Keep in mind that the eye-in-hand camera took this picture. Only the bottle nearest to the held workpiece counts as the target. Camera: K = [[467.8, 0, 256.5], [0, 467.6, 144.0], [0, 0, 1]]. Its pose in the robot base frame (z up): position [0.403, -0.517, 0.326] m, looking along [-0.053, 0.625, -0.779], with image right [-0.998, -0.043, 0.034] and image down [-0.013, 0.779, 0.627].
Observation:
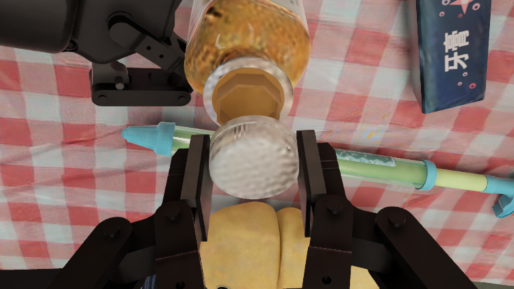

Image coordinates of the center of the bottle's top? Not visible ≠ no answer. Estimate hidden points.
[248, 112]
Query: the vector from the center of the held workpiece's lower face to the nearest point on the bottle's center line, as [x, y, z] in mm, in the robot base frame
[1.6, -0.4, 0.0]
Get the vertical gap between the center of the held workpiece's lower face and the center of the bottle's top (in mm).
24.3 mm
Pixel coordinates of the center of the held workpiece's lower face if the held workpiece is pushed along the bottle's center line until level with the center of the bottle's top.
[252, 113]
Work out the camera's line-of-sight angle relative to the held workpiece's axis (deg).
46°
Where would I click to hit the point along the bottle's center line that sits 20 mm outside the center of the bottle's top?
[249, 140]
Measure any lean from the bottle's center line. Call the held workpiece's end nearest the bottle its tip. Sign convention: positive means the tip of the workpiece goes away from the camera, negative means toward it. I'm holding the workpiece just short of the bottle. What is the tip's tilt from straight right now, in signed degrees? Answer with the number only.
-7
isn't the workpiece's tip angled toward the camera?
yes
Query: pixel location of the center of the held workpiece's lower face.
[253, 147]
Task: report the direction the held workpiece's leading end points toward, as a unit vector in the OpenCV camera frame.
[-0.02, -0.71, 0.70]
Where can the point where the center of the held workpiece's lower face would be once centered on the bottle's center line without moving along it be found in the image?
[249, 146]
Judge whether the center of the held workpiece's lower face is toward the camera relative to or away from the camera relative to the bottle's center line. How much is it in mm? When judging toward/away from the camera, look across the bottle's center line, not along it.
Away, 0.5 mm
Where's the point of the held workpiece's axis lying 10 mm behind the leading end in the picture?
[254, 165]
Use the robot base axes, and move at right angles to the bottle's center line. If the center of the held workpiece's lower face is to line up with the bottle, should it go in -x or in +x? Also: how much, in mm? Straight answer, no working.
+x, 1.6 mm
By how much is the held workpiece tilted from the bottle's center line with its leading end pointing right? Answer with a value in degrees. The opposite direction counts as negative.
+1
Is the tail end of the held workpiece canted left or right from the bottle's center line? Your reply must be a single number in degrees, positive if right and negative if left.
-1
